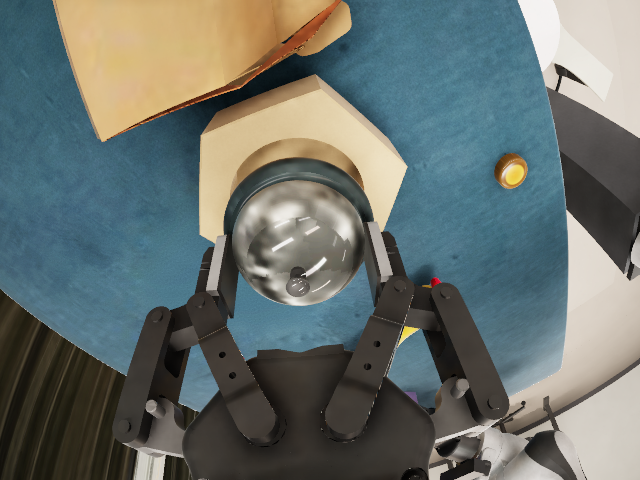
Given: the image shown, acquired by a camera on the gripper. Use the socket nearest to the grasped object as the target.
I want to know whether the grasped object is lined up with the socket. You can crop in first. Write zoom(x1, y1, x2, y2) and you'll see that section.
zoom(130, 50, 450, 370)
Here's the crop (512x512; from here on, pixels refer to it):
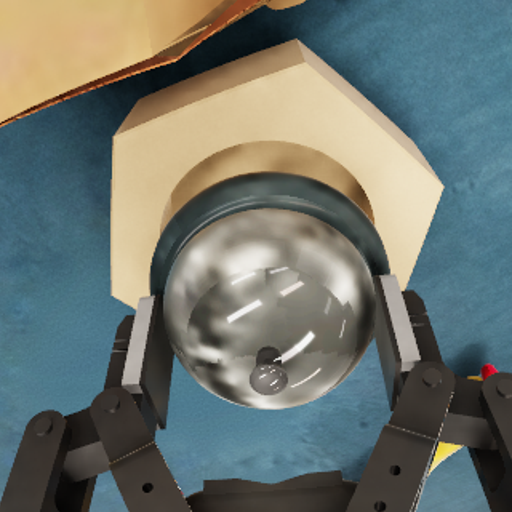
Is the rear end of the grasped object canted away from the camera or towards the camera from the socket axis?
towards
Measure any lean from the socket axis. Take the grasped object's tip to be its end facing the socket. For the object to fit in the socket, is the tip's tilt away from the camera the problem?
Yes
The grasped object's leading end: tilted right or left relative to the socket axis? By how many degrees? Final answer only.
1 deg right
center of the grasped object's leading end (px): (269,288)
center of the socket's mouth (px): (268,242)
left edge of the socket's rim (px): (160,247)
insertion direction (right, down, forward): [-0.08, -0.62, 0.78]
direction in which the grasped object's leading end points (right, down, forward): [-0.05, -0.48, 0.88]
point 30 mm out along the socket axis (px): (269,289)
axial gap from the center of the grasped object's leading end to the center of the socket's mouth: 29.3 mm
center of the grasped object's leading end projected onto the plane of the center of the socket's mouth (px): (268,242)
